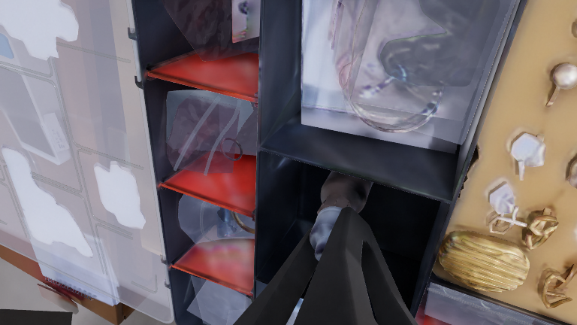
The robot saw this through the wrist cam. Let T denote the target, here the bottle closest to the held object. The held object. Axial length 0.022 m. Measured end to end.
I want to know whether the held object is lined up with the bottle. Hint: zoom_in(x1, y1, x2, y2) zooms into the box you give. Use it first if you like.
zoom_in(290, 170, 390, 270)
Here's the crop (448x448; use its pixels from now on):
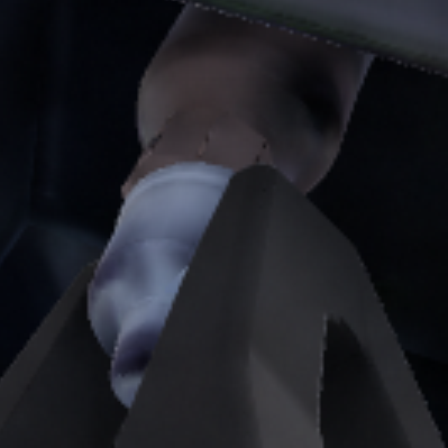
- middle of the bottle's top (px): [185, 211]
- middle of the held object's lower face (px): [211, 241]
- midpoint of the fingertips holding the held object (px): [216, 255]
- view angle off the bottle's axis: 41°

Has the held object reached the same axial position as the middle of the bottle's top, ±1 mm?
no
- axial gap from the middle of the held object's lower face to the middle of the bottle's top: 0.42 cm
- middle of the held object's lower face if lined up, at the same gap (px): [171, 237]

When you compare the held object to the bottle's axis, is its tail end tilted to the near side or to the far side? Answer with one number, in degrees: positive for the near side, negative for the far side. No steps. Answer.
5

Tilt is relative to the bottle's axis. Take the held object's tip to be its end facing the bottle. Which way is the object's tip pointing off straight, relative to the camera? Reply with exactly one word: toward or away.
away

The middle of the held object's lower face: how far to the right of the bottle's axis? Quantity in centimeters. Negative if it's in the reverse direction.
0.34

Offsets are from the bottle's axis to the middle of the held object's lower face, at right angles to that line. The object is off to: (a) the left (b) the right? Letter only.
b

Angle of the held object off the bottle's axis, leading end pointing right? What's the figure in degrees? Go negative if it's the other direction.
-2

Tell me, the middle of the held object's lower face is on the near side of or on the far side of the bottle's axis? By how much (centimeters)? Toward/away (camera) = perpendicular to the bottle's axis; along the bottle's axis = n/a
near side, 0.20 cm

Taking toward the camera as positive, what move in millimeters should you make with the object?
-2.0 mm
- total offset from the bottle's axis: 0.39 cm
